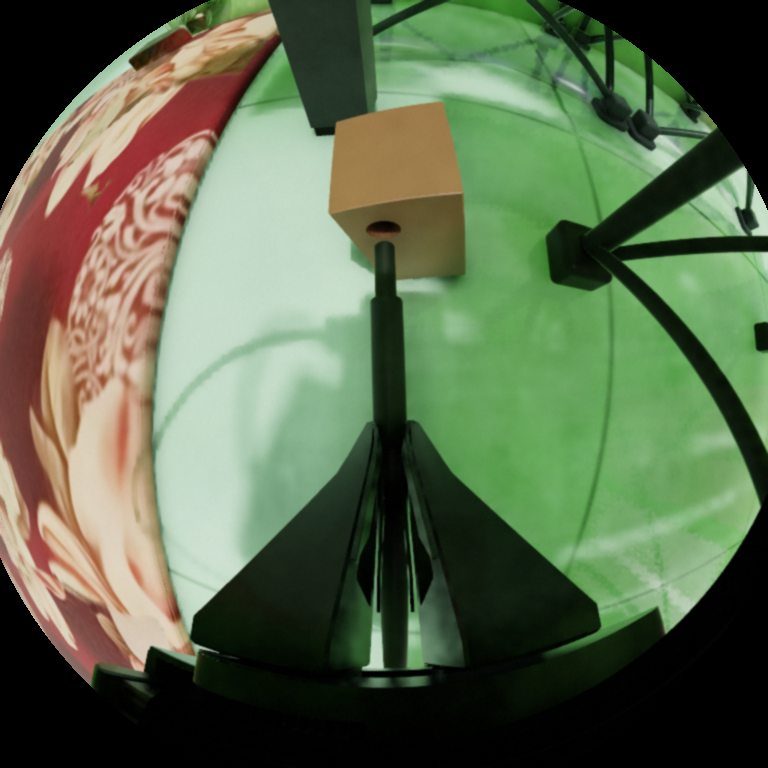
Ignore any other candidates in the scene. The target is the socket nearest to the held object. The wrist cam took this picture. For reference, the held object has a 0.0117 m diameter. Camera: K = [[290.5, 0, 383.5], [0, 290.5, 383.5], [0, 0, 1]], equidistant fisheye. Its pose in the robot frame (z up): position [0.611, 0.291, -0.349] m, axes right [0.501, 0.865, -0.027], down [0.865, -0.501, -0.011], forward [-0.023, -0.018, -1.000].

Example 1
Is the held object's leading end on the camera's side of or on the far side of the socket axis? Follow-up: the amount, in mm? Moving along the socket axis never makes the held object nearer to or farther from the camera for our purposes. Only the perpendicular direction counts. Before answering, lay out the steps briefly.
Leading end at (384, 245), socket at (383, 230)
Gap along the axis ≈ 3.8 mm
Pushed straight in, it lands at (384, 237)
Its miss has a component of 7.0 px away from the camera
Scale that way ≈ 1.29 px/mm
Offset = 7.0 / 1.29 = 5.4 mm
So: far side, 5.4 mm
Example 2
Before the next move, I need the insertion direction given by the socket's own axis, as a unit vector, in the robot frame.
[-0.88, 0.48, 0.00]
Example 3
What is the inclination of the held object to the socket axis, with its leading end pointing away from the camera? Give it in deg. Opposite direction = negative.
2
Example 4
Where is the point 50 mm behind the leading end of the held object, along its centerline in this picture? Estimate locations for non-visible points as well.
(388, 376)
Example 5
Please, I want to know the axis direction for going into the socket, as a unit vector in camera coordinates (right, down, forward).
[-0.02, -1.00, 0.01]
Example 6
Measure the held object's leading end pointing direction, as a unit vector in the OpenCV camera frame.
[-0.03, -1.00, 0.04]
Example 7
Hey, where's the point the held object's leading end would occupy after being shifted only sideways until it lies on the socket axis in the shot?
(383, 238)
